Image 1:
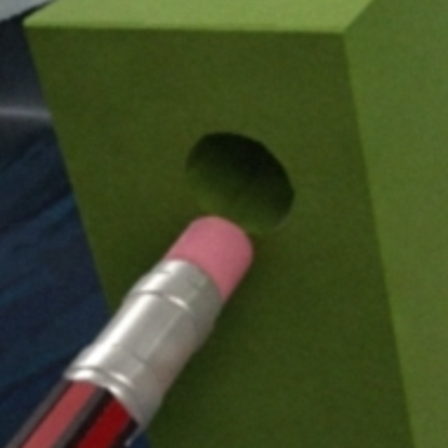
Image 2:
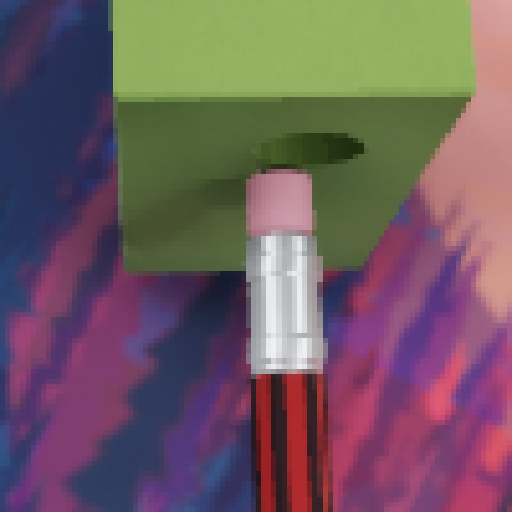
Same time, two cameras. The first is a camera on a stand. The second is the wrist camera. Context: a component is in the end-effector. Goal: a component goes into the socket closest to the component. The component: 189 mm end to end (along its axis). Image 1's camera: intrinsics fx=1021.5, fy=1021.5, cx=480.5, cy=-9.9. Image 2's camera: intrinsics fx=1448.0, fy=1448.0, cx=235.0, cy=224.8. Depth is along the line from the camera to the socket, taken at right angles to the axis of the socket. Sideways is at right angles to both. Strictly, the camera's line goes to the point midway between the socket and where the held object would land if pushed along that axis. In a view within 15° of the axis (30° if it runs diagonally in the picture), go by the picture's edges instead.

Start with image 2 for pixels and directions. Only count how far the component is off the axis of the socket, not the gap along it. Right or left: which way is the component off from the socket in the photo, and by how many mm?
Left, 3.5 mm

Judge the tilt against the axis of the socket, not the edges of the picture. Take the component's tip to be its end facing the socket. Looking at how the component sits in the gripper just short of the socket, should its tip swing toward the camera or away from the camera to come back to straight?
Its tip should swing 3° away from the camera.

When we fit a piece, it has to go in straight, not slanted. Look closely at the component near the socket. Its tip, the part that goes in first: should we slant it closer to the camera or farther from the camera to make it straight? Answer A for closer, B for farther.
B

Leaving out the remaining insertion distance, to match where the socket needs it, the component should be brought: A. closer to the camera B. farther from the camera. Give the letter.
A
